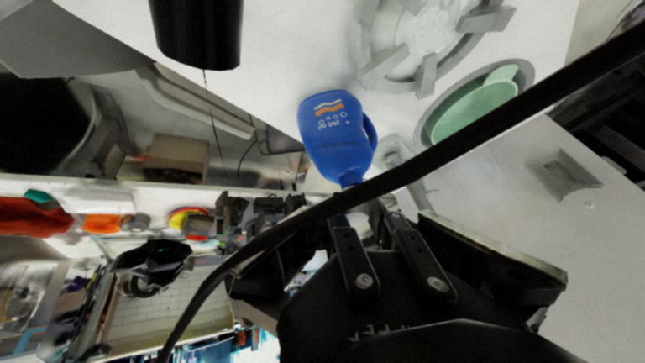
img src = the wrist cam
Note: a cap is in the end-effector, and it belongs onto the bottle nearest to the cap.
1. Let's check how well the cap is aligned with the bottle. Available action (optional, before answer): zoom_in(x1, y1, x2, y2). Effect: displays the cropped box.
zoom_in(290, 150, 390, 250)
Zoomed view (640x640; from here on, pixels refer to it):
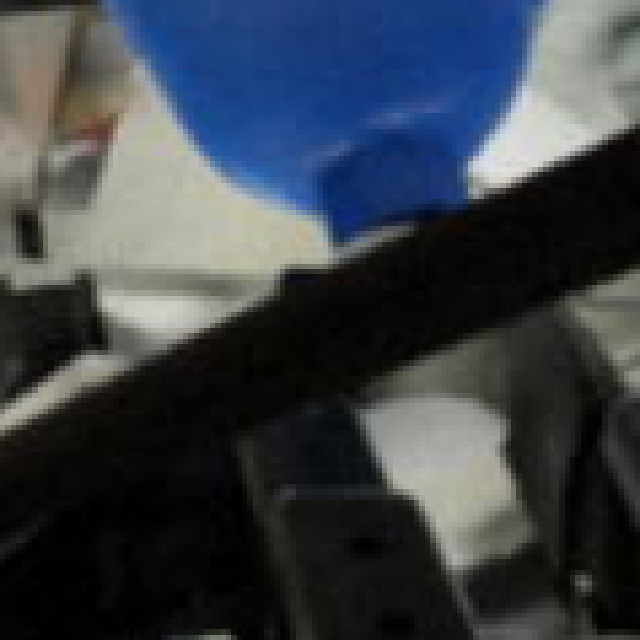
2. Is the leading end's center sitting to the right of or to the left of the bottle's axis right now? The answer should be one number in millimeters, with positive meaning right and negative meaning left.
-0.9
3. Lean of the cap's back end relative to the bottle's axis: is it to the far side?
no
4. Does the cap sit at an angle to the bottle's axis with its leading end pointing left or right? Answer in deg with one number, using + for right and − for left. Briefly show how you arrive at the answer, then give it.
Leading end at (414, 283)
20 mm back along its center line: (426, 415)
If it were straight, that would be at (464, 421)
The difference has a component of 32.4 px left
At about 8.28 px/mm, that's 32.4 / 8.28 = 3.9 mm
Its back end leans asin(3.9 / 20) = 11° that way, so its leading end points right
Answer: 11
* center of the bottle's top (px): (408, 246)
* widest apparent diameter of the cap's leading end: 192 px
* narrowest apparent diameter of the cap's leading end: 117 px
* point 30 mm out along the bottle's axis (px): (485, 456)
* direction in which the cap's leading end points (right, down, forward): [0.03, -0.75, 0.66]
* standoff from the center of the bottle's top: 4.3 mm
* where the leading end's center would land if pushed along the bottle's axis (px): (404, 255)
